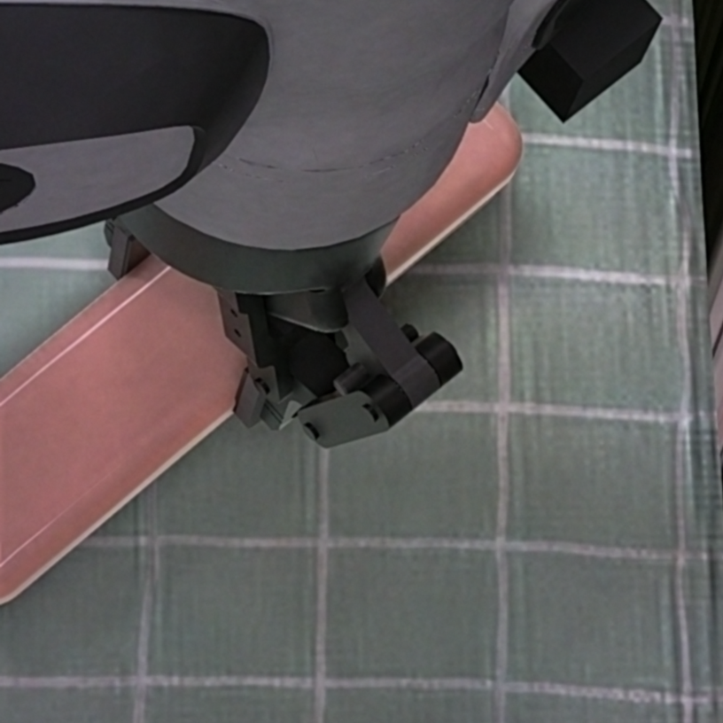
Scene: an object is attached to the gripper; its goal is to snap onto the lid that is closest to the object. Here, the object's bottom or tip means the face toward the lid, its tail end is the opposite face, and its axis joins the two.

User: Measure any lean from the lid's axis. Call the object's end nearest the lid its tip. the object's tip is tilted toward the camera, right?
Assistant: no
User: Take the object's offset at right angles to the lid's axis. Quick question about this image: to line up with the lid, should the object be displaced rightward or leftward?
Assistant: It should be displaced leftward.
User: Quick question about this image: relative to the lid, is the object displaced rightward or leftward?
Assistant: It's displaced rightward.
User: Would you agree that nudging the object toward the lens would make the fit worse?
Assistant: Yes
